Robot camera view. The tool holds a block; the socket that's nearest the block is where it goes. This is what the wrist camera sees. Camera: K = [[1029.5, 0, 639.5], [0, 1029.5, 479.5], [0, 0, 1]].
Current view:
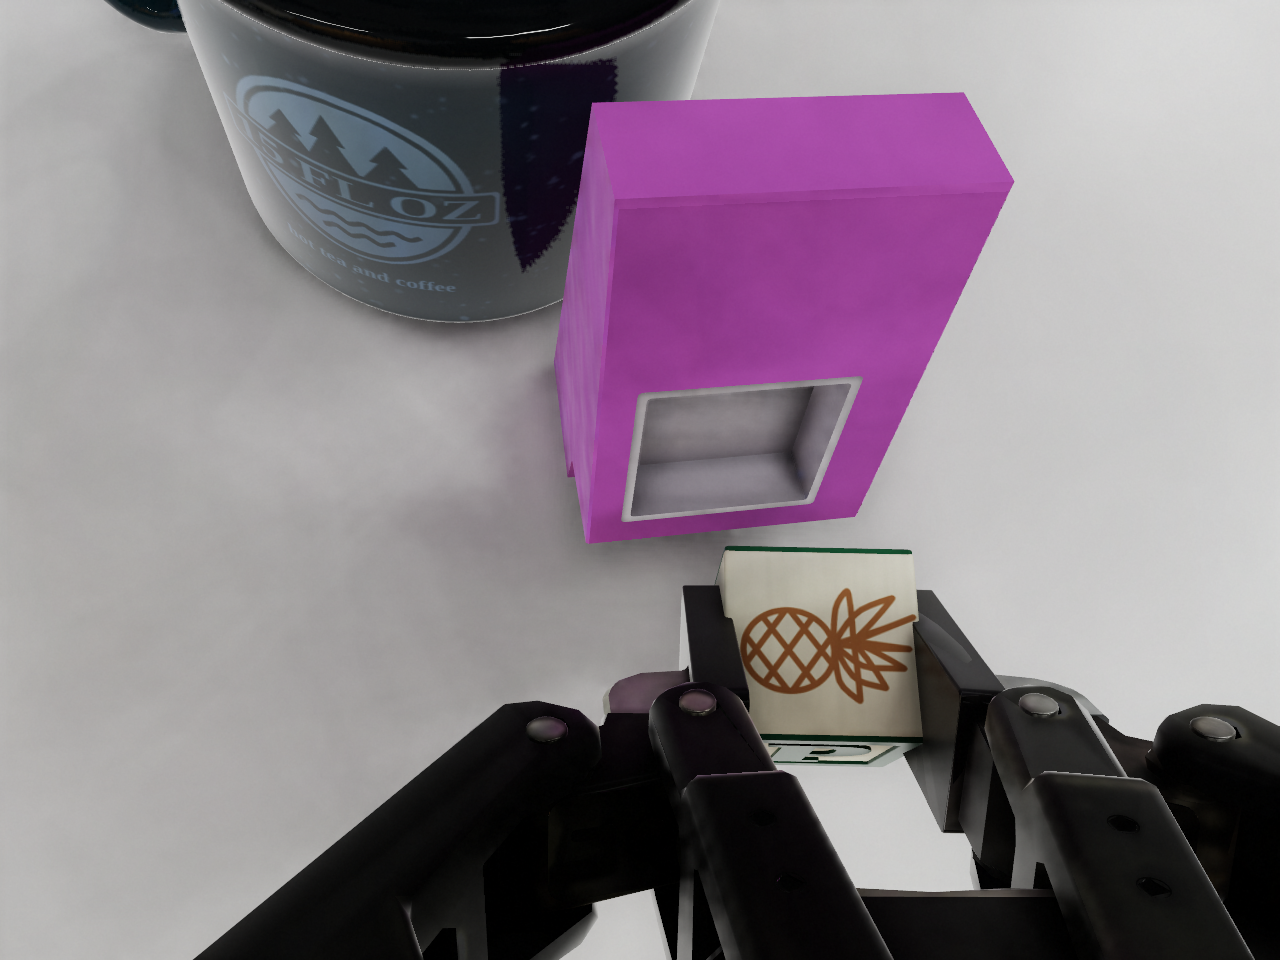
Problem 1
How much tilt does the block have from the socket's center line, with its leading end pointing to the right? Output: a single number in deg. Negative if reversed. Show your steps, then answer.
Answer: Leading end at (804, 574)
20 mm back along its center line: (809, 693)
If it were straight, that would be at (836, 684)
The difference has a component of 29.0 px to the left
At about 6.32 px/mm, that's 29.0 / 6.32 = 4.6 mm
Its rear end leans asin(4.6 / 20) = 13° that way, so its leading end points to the right
=> 13

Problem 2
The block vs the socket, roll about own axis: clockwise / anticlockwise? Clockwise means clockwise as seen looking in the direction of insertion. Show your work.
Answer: Across its leading end, its midline runs from (716, 572) to (891, 576)
Matched to the socket, that would run from (717, 570) to (889, 578)
So it's rolled about 5° anticlockwise
=> Anticlockwise

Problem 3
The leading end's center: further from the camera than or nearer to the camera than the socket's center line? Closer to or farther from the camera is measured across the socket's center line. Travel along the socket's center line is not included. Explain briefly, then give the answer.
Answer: Leading end at (804, 574), socket at (734, 454)
Gap along the axis ≈ 20.3 mm
Pushed straight in, it lands at (774, 476)
Its miss has a component of 32.9 px further from the camera
Scale that way ≈ 3.1 px/mm
Offset = 32.9 / 3.1 = 10.6 mm
=> Further

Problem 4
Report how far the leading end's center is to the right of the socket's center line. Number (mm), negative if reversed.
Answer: 5.7

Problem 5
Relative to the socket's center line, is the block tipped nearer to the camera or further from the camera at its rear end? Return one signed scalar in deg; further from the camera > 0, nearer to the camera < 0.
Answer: 9

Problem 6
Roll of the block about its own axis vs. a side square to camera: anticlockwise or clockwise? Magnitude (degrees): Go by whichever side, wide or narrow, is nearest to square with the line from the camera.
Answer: 10° clockwise
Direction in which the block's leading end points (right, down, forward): [0.02, -0.93, 0.38]
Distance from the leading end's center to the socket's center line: 12.0 mm
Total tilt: 16°
